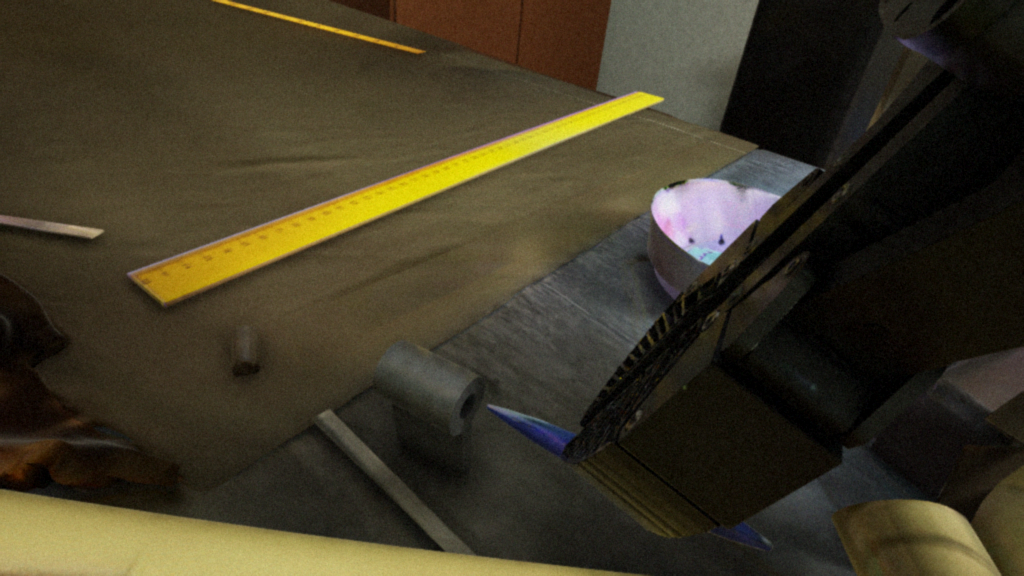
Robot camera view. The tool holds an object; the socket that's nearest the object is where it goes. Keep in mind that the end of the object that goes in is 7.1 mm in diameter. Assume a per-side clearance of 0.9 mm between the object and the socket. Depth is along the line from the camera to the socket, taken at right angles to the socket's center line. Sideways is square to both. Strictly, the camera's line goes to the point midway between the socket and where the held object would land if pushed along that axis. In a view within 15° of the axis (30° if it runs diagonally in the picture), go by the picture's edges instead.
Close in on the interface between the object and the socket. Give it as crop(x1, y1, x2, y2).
crop(450, 320, 580, 450)
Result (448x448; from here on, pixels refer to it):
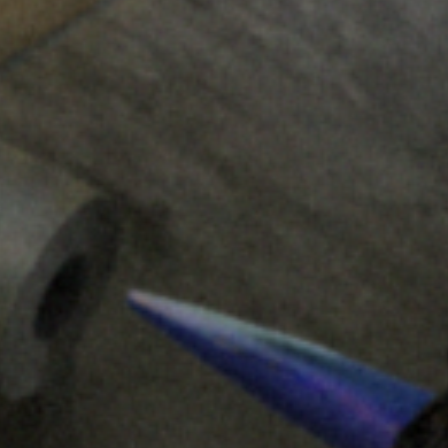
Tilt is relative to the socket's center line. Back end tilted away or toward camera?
away
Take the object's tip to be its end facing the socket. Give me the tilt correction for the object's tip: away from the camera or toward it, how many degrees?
Away from the camera, 4°
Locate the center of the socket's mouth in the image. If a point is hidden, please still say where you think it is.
[61, 297]
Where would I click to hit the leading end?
[128, 296]
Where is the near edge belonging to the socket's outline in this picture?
[45, 289]
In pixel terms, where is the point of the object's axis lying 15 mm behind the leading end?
[277, 371]
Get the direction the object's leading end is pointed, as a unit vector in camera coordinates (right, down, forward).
[-0.88, -0.37, 0.31]
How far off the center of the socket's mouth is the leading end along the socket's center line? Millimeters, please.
6 mm
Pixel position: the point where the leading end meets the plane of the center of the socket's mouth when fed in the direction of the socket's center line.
[69, 266]
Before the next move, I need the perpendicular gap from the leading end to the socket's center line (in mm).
3
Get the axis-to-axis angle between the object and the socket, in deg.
4
